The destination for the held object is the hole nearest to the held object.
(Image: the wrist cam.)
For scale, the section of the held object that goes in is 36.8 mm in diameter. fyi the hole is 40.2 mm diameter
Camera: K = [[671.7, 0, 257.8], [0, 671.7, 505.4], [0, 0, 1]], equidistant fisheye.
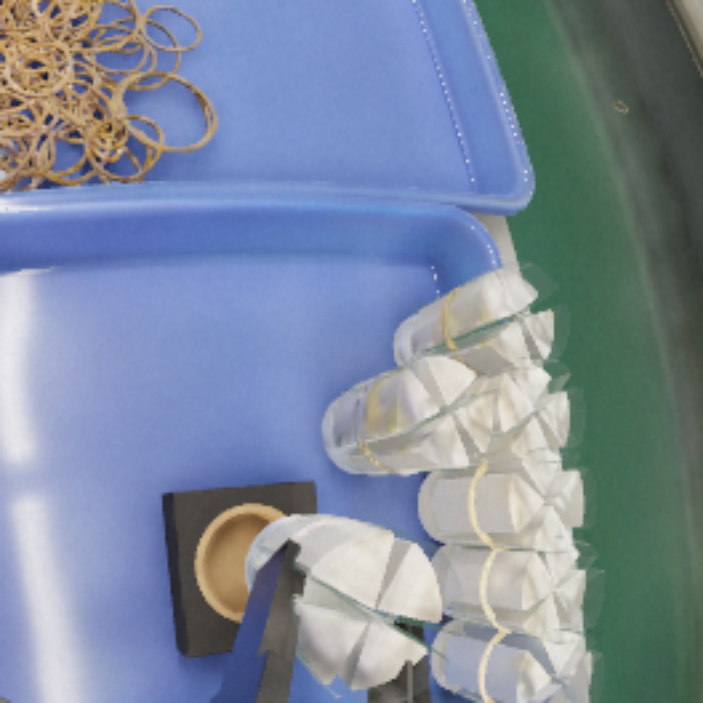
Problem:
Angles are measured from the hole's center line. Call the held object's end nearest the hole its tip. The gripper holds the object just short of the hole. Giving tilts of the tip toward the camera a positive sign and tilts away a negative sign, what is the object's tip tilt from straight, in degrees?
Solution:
-6°

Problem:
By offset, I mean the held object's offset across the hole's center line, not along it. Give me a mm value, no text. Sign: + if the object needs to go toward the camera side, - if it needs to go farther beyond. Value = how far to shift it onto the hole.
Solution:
3.5

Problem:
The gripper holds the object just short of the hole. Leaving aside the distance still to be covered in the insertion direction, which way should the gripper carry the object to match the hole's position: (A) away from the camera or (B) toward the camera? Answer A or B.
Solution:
B

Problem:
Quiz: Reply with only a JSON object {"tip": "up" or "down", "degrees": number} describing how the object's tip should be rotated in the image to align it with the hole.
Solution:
{"tip": "down", "degrees": 7}

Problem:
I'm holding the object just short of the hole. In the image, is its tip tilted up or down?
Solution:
Up
